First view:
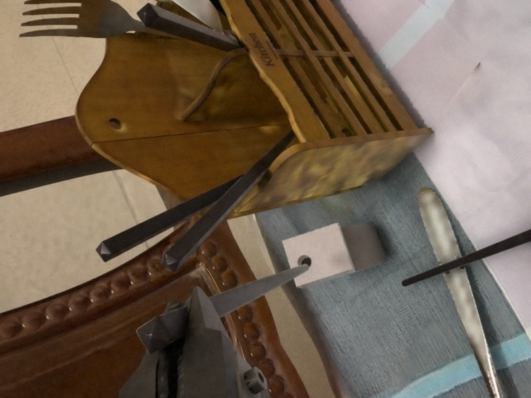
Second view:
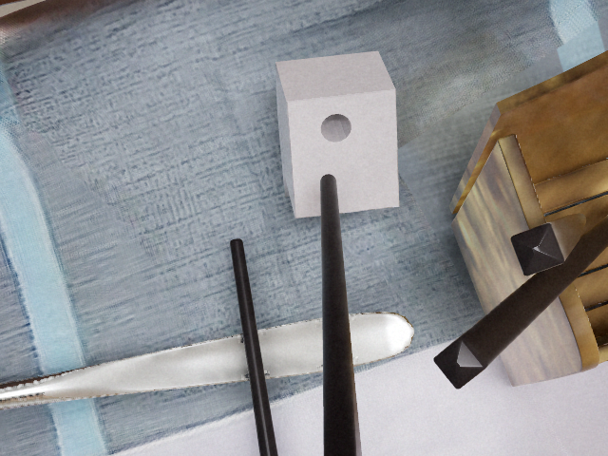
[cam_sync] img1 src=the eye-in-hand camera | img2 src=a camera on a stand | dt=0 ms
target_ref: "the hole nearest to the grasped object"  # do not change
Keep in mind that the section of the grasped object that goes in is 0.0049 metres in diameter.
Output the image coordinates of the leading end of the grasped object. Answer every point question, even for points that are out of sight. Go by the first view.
(305, 267)
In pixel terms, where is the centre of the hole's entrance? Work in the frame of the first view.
(304, 262)
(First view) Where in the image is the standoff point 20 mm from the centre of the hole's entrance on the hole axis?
(300, 259)
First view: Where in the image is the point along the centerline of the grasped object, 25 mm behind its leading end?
(299, 270)
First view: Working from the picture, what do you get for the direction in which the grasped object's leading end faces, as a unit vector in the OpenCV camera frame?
[0.21, 0.04, 0.98]
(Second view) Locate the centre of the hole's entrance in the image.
(336, 128)
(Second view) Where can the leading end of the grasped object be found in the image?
(328, 180)
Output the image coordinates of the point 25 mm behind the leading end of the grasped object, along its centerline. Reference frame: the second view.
(330, 218)
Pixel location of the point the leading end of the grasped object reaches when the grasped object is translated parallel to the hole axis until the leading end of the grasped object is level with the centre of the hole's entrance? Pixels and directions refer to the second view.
(315, 137)
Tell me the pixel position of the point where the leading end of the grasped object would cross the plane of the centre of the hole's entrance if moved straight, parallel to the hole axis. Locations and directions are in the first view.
(310, 270)
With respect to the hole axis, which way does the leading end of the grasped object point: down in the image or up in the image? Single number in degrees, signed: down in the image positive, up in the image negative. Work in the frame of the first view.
-8
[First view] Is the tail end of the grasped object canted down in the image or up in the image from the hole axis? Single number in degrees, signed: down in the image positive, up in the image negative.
8
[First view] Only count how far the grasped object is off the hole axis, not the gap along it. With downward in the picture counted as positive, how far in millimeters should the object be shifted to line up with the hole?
-5 mm
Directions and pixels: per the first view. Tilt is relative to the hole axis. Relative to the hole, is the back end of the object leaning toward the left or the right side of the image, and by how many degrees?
Toward the left side, 2 degrees
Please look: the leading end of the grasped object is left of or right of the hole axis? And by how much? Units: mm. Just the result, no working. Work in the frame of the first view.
right, 4 mm
